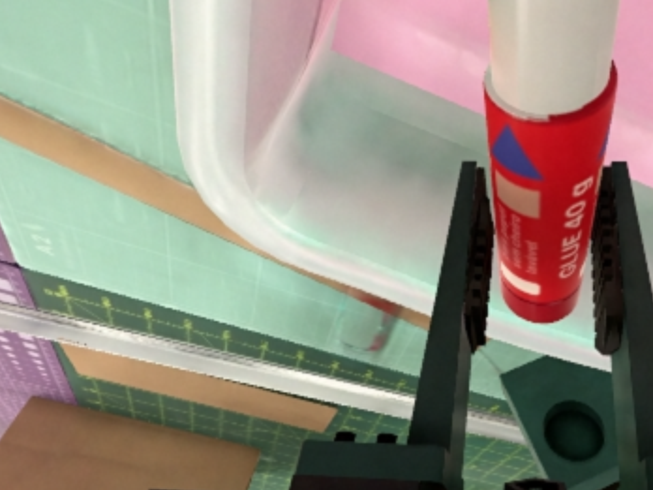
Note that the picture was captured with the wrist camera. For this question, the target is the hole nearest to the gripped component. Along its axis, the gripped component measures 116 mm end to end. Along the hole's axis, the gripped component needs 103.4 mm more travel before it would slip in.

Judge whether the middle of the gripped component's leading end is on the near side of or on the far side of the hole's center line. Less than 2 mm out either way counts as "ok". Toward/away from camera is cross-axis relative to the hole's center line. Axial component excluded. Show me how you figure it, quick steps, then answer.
Leading end at [539, 287], hole at [573, 429]
Gap along the axis ≈ 103.4 mm
Pushed straight in, it lands at [552, 420]
Its miss has a component of 9.9 px to the far side
Scale that way ≈ 1.95 px/mm
Offset = 9.9 / 1.95 = 5.1 mm
Answer: Far side
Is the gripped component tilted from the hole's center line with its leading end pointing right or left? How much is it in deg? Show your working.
Leading end at [539, 287]
50 mm back along its center line: [534, 195]
If it were straight, that would be at [529, 174]
The difference has a component of 4.8 px right
At about 3.66 px/mm, that's 4.8 / 3.66 = 1.3 mm
Its tail end leans asin(1.3 / 50) = 1° that way, so its leading end points left
Answer: 1° left
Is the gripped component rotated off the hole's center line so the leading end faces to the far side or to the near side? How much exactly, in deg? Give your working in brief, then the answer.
If it were straight, the gripped component would be seen about 39° from end-on
It's seen about 30° from end-on
Its tail end leans 39 - 30 = 9° to the near side, so its leading end points to the far side
Answer: 9° to the far side
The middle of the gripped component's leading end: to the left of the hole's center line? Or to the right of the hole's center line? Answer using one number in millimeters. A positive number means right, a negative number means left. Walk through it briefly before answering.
Leading end at [539, 287], hole at [573, 429]
Gap along the axis ≈ 103.4 mm
Pushed straight in, it lands at [552, 420]
Its miss has a component of 20.6 px left
Scale that way ≈ 2.06 px/mm
Offset = 20.6 / 2.06 = 10.0 mm
Answer: -10.0
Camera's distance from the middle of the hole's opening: 26.8 cm
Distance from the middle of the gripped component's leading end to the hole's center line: 11.2 mm
